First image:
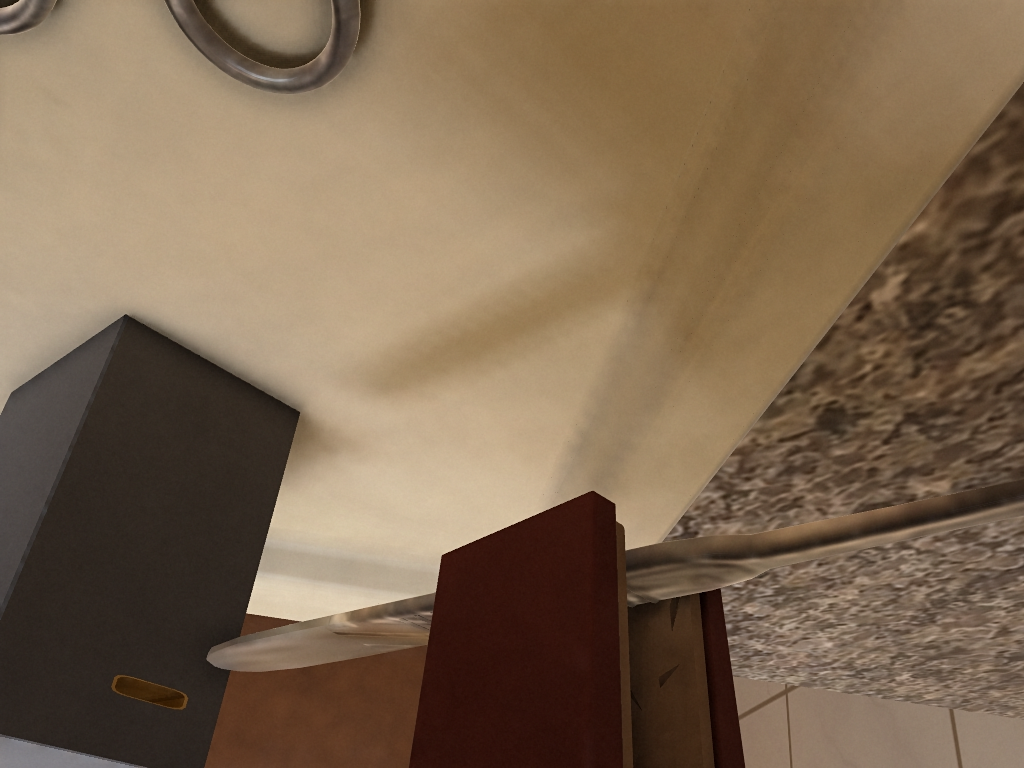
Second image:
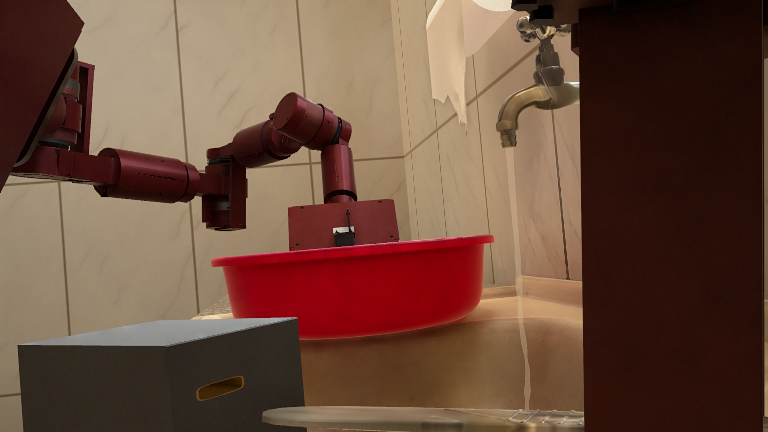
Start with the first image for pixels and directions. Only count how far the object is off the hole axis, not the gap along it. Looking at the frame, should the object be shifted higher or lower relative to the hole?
Lower
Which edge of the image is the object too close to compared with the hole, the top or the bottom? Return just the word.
top
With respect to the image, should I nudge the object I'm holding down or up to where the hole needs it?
down
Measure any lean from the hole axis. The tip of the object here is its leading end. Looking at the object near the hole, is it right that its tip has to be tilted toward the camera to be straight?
Yes
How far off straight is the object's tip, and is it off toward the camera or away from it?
3°, away from the camera
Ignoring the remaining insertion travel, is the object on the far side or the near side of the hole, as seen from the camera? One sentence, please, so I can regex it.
It is on the far side.
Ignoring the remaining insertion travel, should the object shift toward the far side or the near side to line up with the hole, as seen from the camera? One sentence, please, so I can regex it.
It should shift toward the near side.
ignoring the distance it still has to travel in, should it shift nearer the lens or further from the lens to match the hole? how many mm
nearer the lens, 4.3 mm
